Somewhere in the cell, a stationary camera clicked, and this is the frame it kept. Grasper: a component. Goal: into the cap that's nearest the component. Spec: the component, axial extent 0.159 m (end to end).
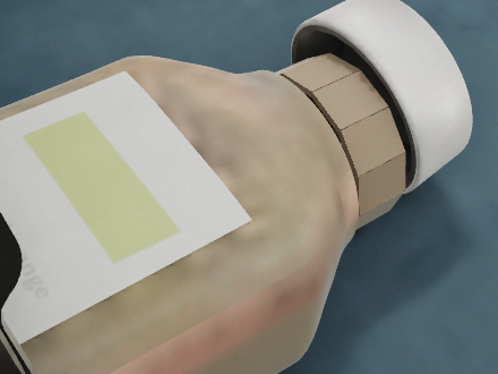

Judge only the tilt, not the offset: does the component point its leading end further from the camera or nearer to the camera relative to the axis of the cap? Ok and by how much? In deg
further, 6.6°
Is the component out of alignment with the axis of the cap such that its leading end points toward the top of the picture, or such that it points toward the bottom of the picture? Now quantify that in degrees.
down, 5.6°
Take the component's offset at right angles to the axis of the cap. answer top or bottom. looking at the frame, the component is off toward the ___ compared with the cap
bottom
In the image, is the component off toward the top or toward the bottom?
Bottom
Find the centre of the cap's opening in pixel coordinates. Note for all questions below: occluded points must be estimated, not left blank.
[350, 110]
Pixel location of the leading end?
[347, 133]
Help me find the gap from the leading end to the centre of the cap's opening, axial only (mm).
3 mm
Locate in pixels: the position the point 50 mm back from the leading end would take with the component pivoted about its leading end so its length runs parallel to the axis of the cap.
[142, 266]
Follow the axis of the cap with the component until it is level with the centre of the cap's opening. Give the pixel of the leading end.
[359, 126]
